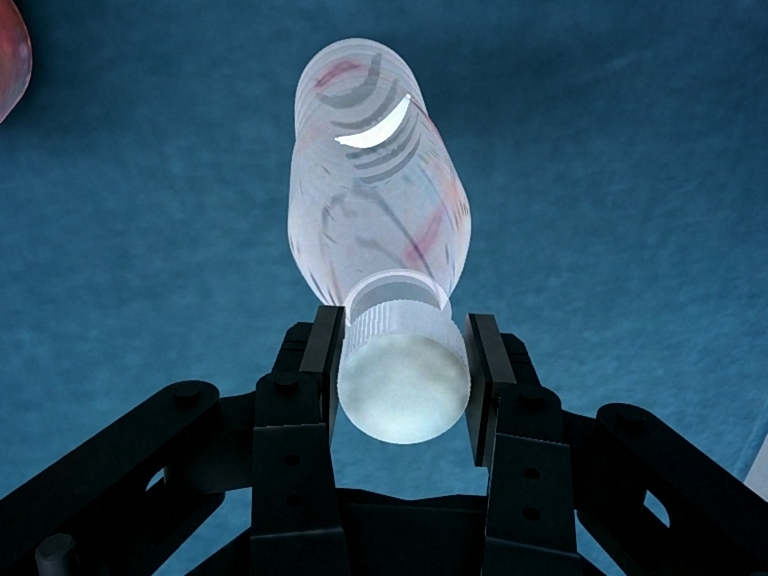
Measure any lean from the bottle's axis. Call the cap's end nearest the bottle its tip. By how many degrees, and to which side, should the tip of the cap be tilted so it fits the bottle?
5° to the left
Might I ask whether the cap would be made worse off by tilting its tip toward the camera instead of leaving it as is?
No
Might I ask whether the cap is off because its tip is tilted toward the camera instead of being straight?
No
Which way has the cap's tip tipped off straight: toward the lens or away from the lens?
Away from the lens, by 12°.
